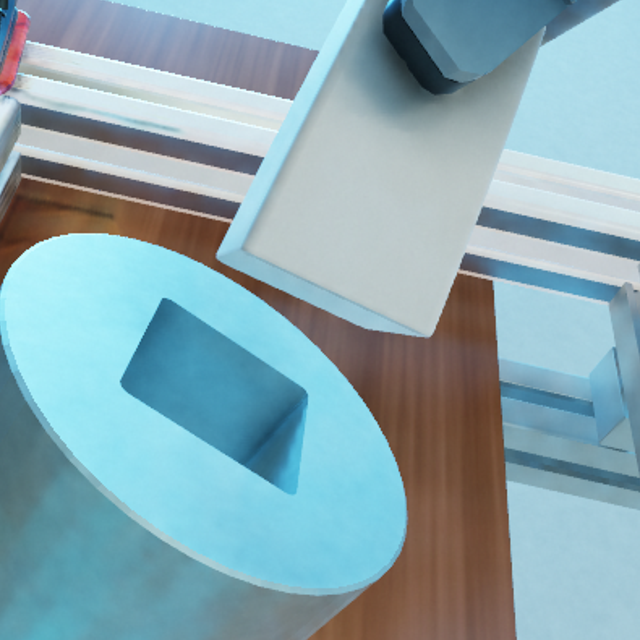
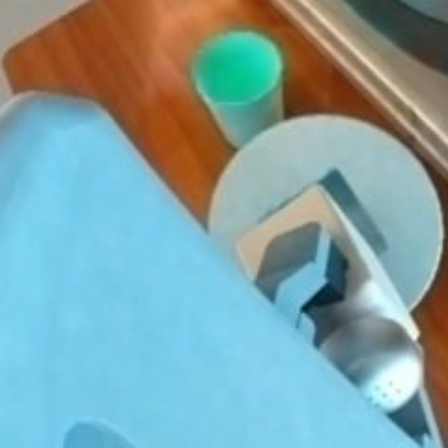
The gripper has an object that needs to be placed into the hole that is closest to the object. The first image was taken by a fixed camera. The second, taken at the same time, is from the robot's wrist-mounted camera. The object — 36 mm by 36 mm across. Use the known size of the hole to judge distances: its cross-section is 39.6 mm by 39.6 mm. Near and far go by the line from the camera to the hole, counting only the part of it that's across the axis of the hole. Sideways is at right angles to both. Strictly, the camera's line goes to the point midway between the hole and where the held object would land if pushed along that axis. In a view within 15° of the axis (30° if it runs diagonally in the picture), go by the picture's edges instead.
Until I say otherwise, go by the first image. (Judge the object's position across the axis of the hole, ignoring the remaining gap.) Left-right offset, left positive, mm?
-1.8 mm
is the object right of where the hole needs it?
yes
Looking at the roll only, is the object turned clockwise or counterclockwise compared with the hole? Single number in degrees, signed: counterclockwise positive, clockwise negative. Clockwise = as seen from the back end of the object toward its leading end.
2
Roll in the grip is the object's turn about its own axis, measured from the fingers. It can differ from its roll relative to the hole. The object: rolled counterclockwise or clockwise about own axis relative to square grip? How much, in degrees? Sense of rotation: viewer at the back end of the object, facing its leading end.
counterclockwise, 1°
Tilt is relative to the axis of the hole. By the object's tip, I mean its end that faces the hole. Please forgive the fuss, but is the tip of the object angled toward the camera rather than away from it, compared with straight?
Yes
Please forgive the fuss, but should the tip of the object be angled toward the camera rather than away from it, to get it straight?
No
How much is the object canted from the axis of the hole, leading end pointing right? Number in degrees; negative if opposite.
15
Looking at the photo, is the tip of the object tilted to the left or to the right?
To the right.
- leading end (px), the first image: [312, 296]
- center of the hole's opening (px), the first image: [224, 389]
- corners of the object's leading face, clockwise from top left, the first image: [213, 259], [240, 250], [434, 340], [368, 330]
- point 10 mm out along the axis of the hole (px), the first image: [252, 355]
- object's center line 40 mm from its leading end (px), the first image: [405, 89]
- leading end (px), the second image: [304, 247]
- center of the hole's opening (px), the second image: [321, 233]
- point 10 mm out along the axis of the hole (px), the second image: [317, 237]
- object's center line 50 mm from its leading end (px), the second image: [348, 329]
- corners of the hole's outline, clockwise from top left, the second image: [254, 217], [335, 165], [390, 248], [306, 298]
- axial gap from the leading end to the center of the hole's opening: 27.3 mm
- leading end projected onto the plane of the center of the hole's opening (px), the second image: [317, 235]
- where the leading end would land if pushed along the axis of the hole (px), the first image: [231, 394]
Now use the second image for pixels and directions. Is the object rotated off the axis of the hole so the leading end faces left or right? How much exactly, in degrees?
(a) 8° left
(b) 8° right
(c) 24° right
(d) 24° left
d
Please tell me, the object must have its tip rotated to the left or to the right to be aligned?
To the right.
